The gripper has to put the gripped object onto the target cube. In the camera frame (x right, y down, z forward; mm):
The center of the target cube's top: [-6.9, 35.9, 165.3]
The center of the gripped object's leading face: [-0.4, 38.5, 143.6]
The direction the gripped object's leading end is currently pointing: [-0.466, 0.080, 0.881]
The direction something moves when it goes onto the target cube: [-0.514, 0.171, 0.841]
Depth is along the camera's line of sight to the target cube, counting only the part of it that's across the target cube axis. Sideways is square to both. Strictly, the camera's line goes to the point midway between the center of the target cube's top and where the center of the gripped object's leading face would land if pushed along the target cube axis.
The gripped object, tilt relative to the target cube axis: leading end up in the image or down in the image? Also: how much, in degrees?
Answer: Up, 6°
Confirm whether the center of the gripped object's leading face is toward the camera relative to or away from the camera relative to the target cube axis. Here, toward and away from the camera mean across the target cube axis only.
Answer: Toward
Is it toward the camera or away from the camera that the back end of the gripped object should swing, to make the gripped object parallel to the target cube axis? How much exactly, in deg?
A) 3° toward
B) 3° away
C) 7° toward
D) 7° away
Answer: B
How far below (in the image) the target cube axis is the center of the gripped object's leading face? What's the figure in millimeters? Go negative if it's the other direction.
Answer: 7.3
